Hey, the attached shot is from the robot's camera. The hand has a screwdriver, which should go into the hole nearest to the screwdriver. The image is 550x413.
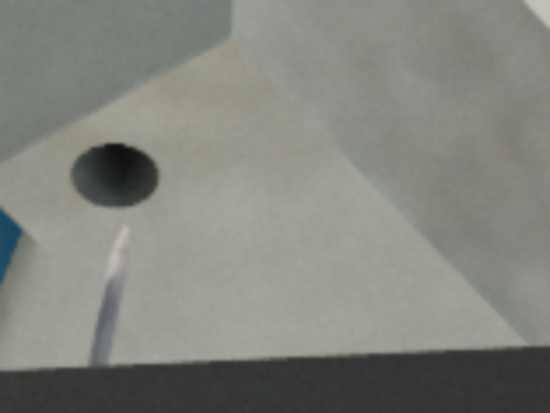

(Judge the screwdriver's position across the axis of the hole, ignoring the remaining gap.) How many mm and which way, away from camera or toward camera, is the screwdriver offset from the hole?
4.2 mm toward the camera.
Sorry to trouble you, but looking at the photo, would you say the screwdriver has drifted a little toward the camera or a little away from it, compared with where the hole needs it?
toward
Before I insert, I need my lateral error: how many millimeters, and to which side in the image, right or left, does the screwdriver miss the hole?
1.1 mm, right
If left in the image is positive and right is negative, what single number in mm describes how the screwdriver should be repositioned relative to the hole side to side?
+1.1 mm
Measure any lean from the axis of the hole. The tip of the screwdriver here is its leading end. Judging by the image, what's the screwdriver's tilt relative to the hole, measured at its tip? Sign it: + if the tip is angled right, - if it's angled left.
6°
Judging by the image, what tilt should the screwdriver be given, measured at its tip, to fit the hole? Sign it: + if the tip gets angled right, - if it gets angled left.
-6°
